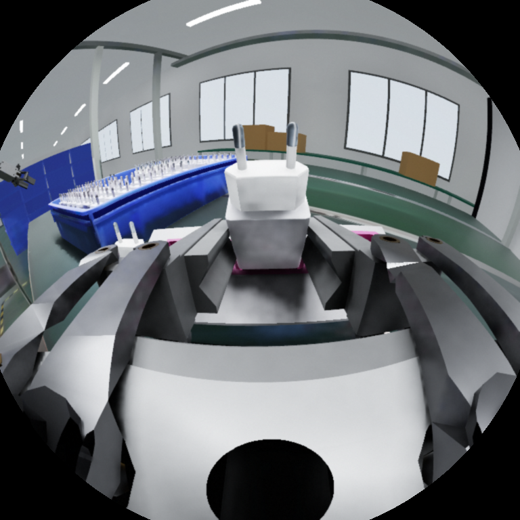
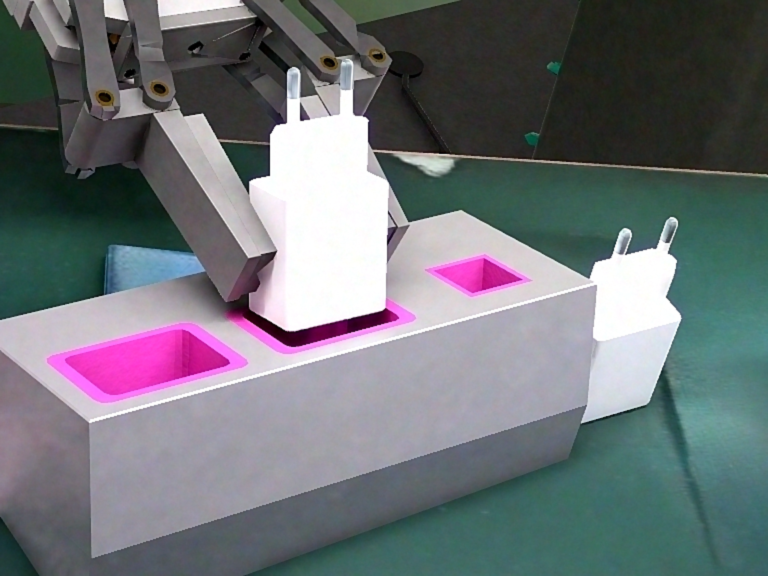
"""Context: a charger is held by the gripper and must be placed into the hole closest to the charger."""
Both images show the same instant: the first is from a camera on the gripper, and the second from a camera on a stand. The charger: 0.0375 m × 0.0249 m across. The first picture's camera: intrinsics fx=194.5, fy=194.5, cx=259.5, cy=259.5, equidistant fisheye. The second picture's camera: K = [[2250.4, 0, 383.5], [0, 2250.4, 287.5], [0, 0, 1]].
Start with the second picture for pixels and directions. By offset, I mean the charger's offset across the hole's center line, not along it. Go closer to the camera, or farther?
Closer.
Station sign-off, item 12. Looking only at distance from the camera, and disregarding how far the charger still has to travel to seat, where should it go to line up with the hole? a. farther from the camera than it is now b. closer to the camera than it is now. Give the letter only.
b
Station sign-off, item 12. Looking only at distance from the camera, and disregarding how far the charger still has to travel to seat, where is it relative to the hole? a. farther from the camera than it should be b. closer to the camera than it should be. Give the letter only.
a
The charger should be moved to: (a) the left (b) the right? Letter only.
b
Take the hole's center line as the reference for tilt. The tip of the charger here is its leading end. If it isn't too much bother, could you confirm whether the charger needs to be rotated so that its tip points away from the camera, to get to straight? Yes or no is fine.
Yes
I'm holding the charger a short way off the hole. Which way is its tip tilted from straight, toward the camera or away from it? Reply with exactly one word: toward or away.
toward
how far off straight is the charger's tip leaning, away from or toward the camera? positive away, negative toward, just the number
-3°
